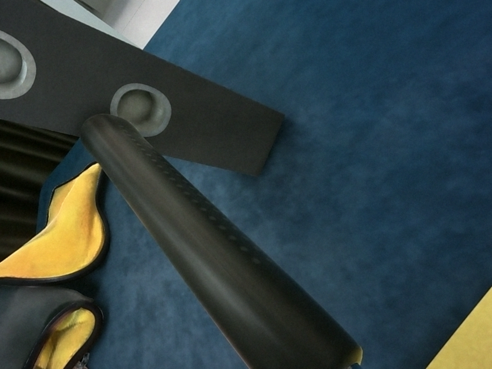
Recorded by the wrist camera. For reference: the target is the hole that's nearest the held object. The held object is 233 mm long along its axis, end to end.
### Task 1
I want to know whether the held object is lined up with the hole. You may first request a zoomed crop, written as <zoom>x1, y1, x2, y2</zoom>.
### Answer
<zoom>0, 0, 220, 220</zoom>
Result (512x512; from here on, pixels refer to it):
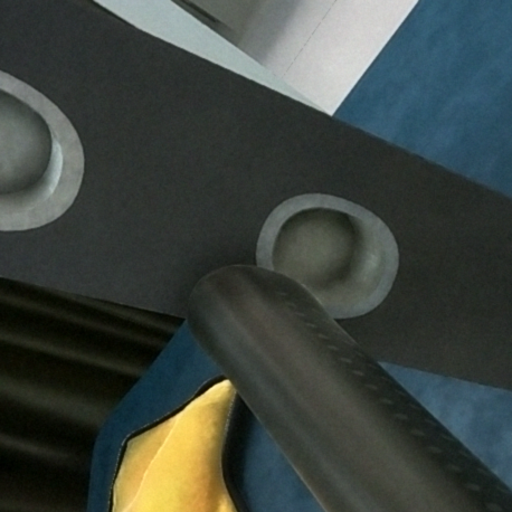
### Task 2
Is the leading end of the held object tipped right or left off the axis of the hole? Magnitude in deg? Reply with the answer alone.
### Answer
left, 1°
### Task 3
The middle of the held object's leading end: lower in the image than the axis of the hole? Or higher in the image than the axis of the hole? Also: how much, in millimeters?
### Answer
lower, 4.2 mm
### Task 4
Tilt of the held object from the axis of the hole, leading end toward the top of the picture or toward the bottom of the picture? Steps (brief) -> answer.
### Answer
Leading end at (249, 311)
50 mm back along its center line: (358, 433)
If it were straight, that would be at (347, 415)
The difference has a component of 21.3 px toward the bottom of the picture
At about 6.0 px/mm, that's 21.3 / 6.0 = 3.6 mm
Its rear end leans asin(3.6 / 50) = 4° that way, so its leading end points toward the top of the picture
=> up
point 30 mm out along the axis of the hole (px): (390, 300)
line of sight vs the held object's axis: 27°
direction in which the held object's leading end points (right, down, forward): [-0.60, -0.46, 0.65]
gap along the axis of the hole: 8.9 mm
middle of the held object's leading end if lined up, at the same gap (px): (347, 270)
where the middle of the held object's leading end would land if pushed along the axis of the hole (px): (236, 297)
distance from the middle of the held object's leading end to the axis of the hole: 20.5 mm
